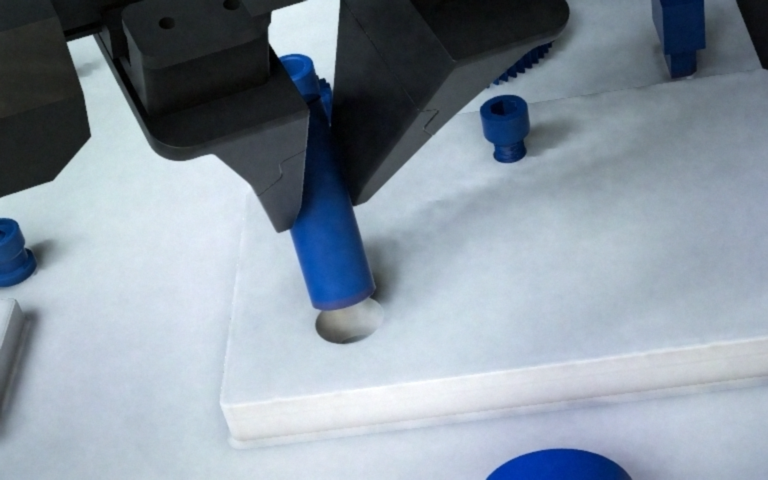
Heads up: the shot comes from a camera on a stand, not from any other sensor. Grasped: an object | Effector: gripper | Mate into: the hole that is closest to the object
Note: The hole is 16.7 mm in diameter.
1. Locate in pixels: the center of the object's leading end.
(344, 297)
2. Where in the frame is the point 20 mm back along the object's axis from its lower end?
(321, 221)
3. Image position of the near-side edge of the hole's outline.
(355, 341)
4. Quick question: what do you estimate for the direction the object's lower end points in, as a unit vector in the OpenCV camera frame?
[0.26, 0.92, 0.28]
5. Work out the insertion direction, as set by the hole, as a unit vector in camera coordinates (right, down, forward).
[0.18, 0.76, 0.63]
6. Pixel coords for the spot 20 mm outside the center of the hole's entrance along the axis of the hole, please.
(332, 258)
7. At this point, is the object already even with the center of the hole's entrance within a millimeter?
No
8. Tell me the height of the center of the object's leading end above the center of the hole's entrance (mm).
7.2
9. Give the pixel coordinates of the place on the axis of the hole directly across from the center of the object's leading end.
(343, 297)
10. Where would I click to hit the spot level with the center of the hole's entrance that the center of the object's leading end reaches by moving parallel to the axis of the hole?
(350, 319)
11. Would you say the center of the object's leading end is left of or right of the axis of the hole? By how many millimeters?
0.2 mm right
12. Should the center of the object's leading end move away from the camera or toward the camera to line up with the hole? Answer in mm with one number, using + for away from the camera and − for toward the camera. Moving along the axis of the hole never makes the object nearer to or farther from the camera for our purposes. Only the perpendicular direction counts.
+0.2
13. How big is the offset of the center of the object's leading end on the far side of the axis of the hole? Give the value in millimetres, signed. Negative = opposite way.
-0.2
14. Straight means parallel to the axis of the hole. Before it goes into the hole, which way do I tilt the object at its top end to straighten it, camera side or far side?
Camera side
